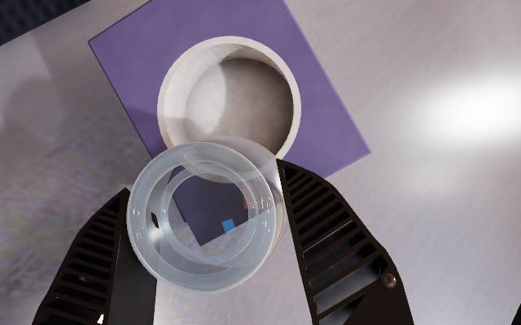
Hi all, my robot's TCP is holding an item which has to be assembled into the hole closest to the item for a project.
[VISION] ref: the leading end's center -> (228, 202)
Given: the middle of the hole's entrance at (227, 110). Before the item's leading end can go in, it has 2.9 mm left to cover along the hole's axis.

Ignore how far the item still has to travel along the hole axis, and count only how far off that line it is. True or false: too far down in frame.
True

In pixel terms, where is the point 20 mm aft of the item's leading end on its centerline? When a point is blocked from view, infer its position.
(216, 208)

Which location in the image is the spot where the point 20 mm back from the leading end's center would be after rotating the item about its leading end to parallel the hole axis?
(215, 209)

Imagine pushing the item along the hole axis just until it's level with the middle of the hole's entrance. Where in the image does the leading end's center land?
(230, 201)

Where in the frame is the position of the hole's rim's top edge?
(227, 43)

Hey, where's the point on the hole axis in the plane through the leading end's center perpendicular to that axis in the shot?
(225, 109)

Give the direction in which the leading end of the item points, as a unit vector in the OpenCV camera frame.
[0.12, -0.02, 0.99]

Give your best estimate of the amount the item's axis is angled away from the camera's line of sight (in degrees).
13

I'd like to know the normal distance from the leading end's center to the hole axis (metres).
0.0352
